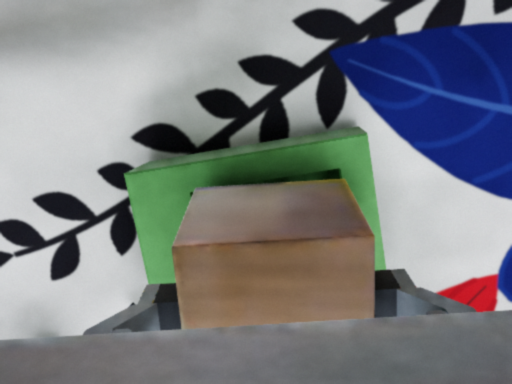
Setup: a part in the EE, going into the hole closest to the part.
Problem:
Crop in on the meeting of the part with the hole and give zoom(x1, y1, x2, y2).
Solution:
zoom(40, 94, 330, 384)
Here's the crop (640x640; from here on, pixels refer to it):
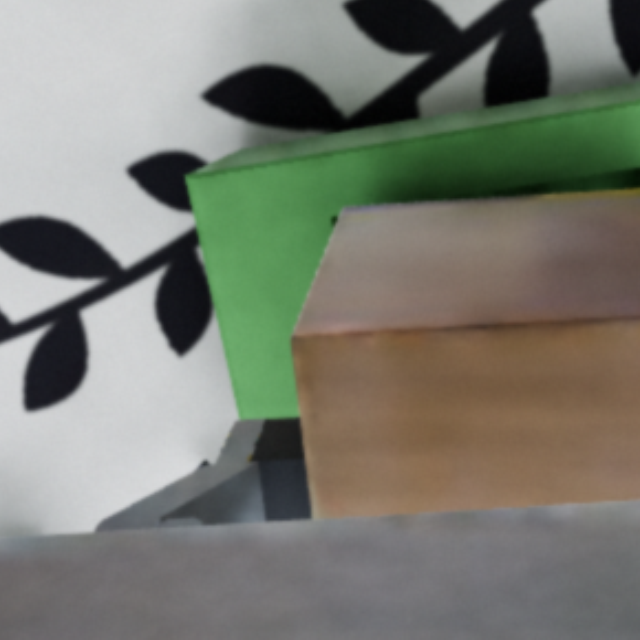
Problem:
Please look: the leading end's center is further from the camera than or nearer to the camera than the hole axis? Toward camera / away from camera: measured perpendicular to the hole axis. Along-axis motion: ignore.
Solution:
nearer
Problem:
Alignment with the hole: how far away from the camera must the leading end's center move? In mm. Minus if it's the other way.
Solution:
+2.6
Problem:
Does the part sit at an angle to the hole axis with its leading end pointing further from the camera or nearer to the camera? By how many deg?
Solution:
nearer, 6 deg
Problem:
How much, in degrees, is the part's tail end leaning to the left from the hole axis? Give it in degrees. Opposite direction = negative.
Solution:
-6
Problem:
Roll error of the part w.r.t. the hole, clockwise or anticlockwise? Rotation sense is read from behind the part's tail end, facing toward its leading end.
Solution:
clockwise
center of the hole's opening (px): (522, 351)
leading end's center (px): (516, 348)
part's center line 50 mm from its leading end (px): (523, 492)
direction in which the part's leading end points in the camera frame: [0.01, -0.31, 0.95]
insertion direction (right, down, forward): [0.09, -0.19, 0.98]
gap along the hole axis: 6.5 mm
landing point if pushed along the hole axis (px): (518, 337)
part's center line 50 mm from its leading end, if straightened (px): (495, 454)
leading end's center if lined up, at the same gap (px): (520, 362)
